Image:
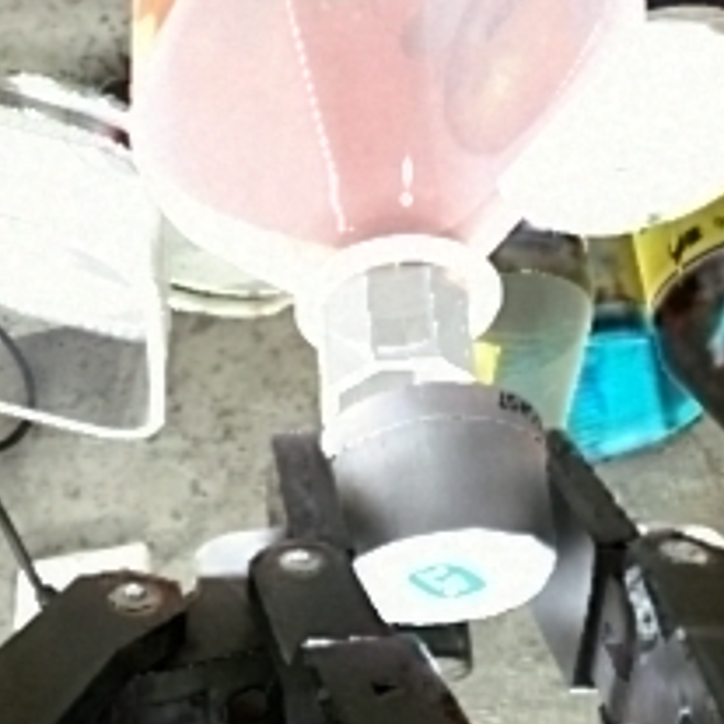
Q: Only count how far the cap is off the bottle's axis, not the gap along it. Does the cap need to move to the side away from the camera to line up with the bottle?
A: Yes
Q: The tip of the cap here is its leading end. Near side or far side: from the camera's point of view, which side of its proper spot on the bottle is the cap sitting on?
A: Near side
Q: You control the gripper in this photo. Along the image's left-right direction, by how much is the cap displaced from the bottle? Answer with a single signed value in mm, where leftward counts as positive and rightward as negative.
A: -3.6 mm
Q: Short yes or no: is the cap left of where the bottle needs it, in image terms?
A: No
